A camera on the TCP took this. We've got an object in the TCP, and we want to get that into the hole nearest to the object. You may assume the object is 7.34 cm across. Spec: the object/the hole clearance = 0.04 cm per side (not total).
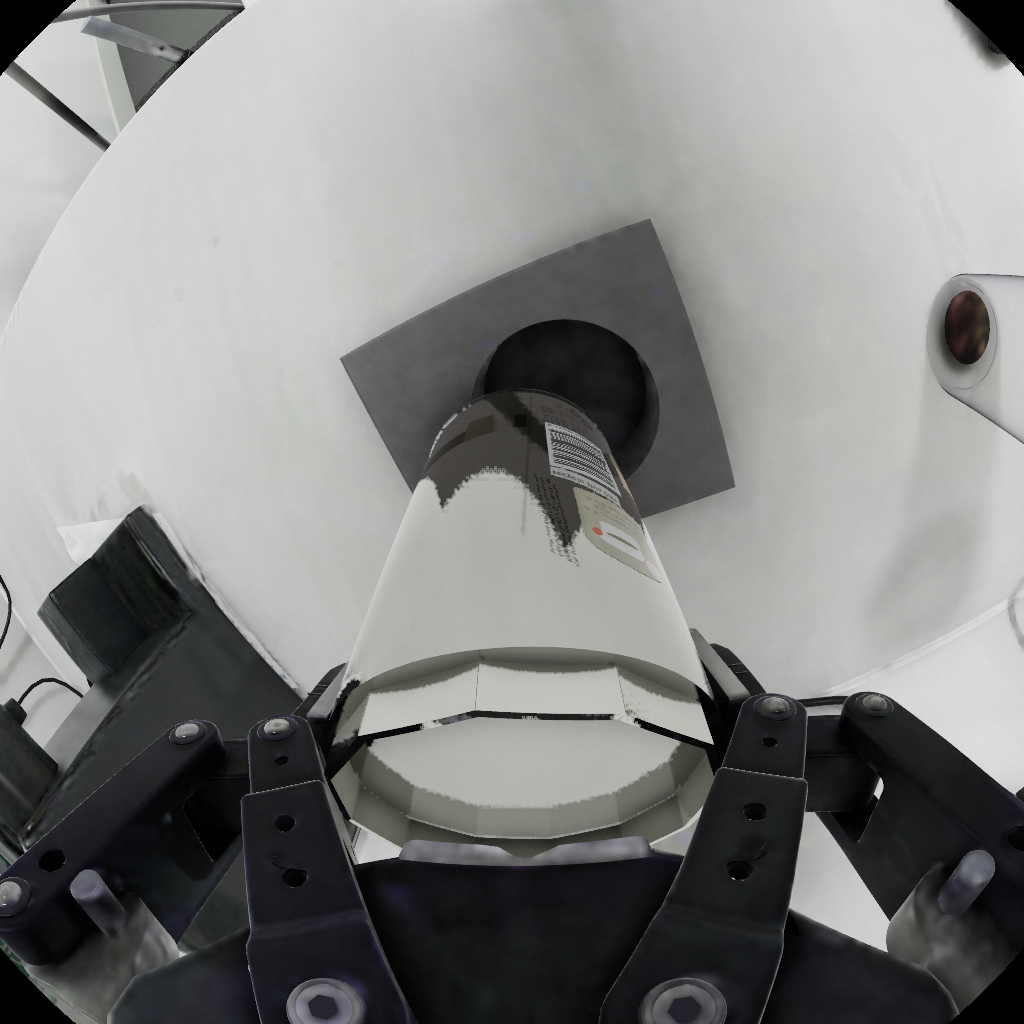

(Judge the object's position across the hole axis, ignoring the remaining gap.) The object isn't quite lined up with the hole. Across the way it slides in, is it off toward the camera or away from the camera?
away

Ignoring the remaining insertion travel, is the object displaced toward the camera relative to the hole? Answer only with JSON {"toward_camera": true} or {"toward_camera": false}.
{"toward_camera": false}

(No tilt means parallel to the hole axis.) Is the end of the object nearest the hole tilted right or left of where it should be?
left

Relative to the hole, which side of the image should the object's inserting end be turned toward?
Right

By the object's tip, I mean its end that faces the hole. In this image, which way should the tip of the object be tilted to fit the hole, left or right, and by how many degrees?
Right, 6 degrees

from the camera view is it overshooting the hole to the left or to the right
to the left
